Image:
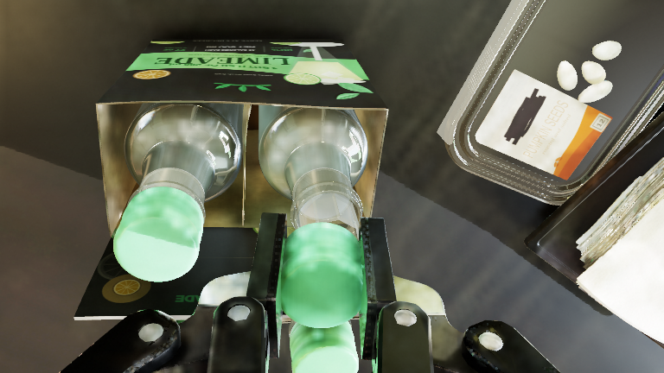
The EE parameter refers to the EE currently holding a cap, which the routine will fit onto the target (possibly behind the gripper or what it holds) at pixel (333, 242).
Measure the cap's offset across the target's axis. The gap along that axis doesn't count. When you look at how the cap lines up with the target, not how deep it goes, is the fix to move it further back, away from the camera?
Yes
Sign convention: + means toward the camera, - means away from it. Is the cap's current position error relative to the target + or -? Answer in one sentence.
The error is +.
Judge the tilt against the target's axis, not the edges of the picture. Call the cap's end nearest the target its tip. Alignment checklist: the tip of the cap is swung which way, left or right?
right
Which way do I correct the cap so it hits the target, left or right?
right
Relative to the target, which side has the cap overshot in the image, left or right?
Left
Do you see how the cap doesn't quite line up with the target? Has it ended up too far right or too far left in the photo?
It's ended up too far left.
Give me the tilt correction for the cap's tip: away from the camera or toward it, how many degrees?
Toward the camera, 2°
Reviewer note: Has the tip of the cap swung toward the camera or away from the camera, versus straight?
The tip has swung 2° away from the camera.
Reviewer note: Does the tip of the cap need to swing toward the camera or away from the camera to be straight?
The tip needs to swing 2° toward the camera.
